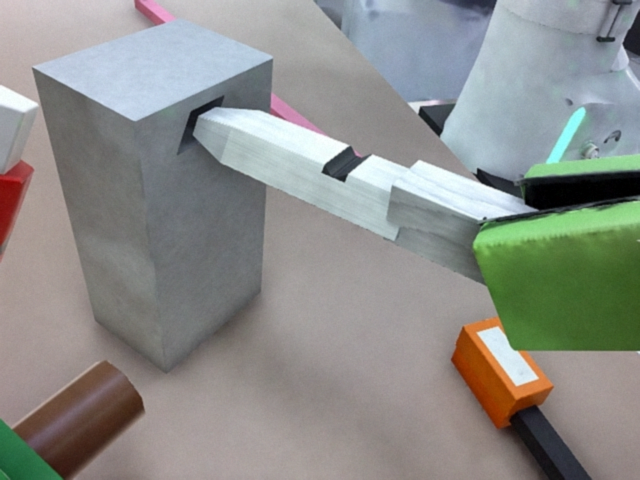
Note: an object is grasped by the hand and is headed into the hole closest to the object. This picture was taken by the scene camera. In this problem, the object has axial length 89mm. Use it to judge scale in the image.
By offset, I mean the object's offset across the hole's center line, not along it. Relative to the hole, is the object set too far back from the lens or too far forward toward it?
Too far forward toward the lens, 0.9 mm.

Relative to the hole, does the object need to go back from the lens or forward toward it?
Back from the lens, 0.9 mm.

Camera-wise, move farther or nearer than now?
Farther

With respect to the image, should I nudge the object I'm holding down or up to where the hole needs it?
down

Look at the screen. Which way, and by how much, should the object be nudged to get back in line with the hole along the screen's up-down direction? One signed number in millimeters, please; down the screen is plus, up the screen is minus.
+1.2 mm

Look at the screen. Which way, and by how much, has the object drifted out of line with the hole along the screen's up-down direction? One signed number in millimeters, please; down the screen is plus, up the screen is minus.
-1.2 mm

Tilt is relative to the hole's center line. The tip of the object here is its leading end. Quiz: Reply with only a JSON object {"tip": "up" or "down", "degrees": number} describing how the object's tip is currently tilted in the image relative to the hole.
{"tip": "down", "degrees": 3}

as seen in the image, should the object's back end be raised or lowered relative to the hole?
it should be lowered.

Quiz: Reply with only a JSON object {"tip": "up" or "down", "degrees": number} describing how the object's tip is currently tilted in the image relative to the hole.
{"tip": "down", "degrees": 3}
